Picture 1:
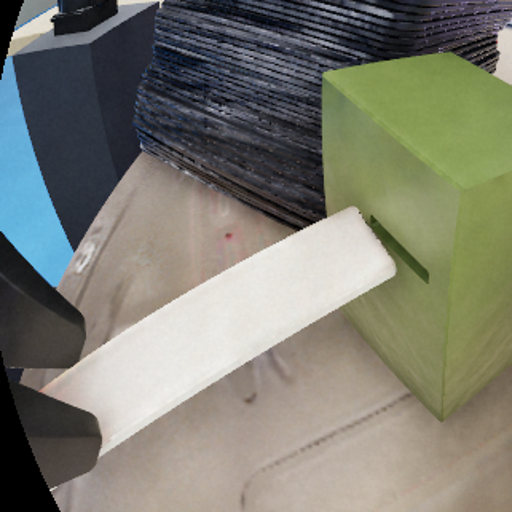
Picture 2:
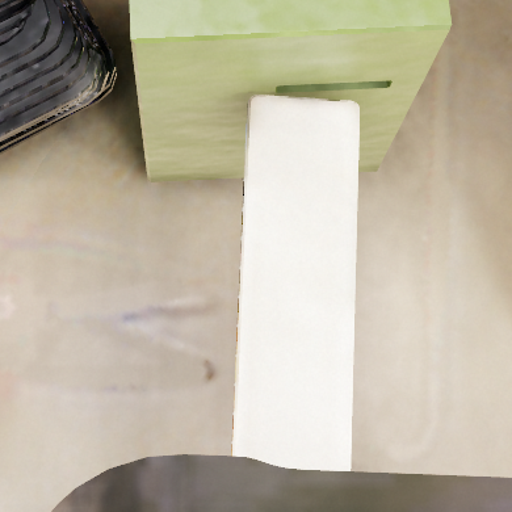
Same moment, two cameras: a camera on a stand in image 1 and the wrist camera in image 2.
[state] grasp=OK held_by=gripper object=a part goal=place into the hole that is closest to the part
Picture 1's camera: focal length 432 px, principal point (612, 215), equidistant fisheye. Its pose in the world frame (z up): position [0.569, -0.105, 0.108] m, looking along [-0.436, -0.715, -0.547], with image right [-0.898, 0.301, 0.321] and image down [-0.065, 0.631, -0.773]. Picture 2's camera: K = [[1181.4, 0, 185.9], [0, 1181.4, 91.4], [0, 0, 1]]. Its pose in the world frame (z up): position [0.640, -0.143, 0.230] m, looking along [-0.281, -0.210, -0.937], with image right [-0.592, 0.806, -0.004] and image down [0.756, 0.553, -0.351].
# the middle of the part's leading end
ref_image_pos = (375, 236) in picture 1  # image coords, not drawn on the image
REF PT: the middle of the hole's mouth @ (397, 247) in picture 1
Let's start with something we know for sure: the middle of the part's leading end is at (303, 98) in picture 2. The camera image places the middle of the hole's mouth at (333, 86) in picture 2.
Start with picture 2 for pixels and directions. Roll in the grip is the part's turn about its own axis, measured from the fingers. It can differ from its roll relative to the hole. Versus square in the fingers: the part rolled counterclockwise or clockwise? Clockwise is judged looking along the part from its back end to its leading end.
clockwise

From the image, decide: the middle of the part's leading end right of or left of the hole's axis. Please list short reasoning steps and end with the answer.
Leading end at (303, 98), hole at (333, 86)
Gap along the axis ≈ 1.7 mm
Pushed straight in, it lands at (302, 88)
Its miss has a component of 30.8 px left
Scale that way ≈ 6.26 px/mm
Offset = 30.8 / 6.26 = 4.9 mm
=> left

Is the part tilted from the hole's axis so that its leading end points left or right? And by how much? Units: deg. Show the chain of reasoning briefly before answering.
Leading end at (303, 98)
50 mm back along its center line: (292, 421)
If it were straight, that would be at (332, 421)
The difference has a component of 40.8 px left
At about 6.75 px/mm, that's 40.8 / 6.75 = 6.0 mm
Its back end leans asin(6.0 / 50) = 7° that way, so its leading end points right
=> right, 7 degrees

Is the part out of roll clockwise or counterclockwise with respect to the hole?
clockwise

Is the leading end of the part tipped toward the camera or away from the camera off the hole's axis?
toward

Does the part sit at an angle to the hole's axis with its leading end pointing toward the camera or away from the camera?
toward
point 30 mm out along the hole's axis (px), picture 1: (251, 324)
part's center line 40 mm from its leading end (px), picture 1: (192, 339)
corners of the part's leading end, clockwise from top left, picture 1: (354, 203), (398, 265), (399, 274), (356, 212)
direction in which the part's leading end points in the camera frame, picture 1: [0.63, -0.41, 0.66]
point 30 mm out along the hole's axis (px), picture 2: (351, 271)
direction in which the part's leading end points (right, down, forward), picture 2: [0.05, -0.98, 0.20]
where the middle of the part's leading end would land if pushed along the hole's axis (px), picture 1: (382, 233)

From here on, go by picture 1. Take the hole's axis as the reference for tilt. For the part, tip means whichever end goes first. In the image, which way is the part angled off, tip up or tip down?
Tip up

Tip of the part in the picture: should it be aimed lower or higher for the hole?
lower
